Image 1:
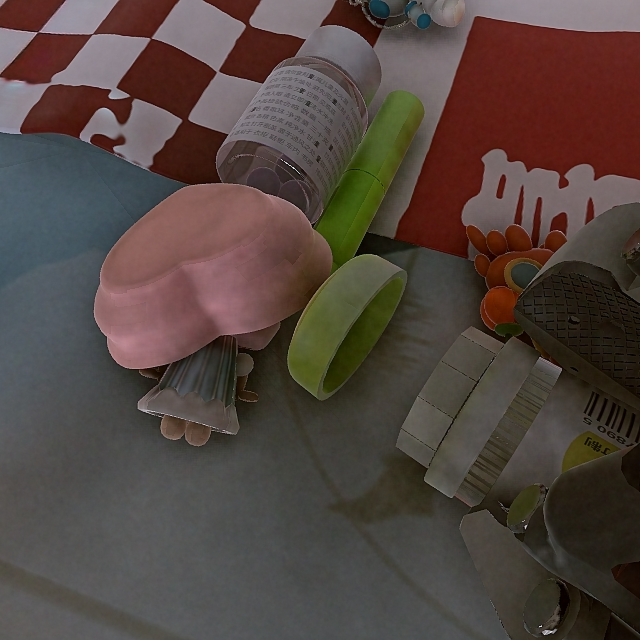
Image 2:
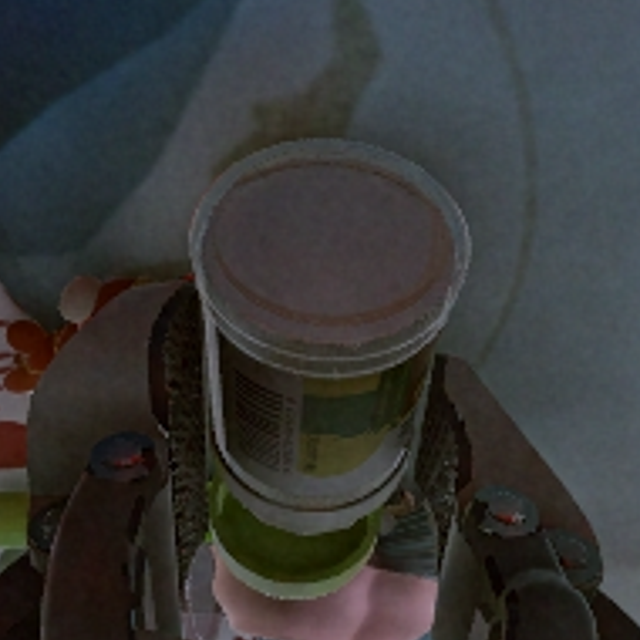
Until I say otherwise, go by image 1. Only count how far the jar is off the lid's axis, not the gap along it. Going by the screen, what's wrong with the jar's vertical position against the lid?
It's low
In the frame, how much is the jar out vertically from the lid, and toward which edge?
1 mm, toward the bottom edge
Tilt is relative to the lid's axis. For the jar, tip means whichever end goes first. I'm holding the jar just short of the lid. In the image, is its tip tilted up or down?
Down
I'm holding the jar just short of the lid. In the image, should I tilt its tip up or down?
Up
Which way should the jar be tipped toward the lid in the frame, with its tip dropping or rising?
rising
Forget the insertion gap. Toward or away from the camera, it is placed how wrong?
Too much toward the camera
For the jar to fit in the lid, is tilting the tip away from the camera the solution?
No
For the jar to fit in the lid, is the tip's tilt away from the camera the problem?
Yes
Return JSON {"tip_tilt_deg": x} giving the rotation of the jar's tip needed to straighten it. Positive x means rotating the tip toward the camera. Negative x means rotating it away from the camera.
{"tip_tilt_deg": 5}
